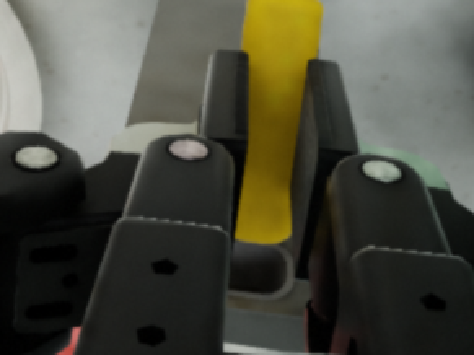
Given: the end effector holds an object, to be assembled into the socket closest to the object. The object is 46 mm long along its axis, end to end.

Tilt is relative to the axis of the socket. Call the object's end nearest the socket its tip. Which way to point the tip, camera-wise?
Away from the camera.
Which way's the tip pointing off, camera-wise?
Toward the camera.
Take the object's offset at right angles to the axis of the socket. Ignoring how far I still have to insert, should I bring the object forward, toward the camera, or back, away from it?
I should bring it back.
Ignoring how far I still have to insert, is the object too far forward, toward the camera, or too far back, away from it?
It's too far forward.
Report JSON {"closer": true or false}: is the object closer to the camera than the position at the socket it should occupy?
{"closer": true}
